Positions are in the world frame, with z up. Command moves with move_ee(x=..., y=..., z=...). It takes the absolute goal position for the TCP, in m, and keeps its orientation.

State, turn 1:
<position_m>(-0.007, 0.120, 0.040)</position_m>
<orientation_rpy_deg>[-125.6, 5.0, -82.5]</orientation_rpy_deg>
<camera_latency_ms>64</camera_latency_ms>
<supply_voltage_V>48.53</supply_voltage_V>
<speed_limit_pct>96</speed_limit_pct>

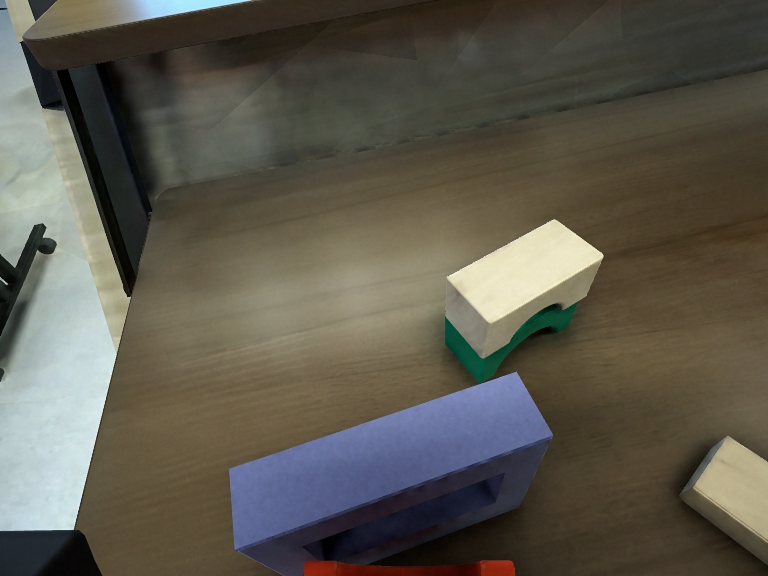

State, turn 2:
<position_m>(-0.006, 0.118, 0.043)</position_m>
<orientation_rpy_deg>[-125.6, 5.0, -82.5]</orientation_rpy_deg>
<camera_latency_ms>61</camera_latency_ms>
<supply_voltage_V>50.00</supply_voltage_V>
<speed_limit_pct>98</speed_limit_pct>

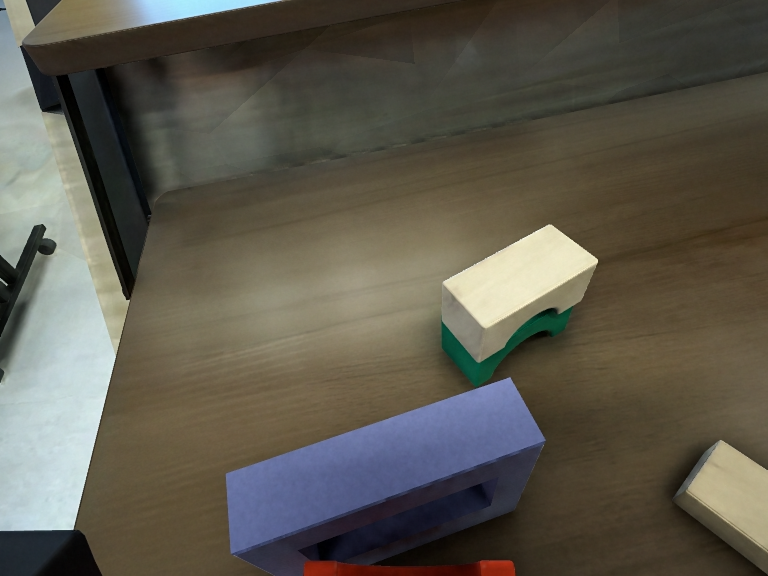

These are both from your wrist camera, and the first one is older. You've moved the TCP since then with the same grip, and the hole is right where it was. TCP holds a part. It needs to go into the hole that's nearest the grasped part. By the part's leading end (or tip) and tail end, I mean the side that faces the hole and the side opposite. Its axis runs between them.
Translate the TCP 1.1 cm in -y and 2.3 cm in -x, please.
move_ee(x=-0.029, y=0.107, z=0.043)
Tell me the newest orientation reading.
[-125.6, 5.0, -82.5]
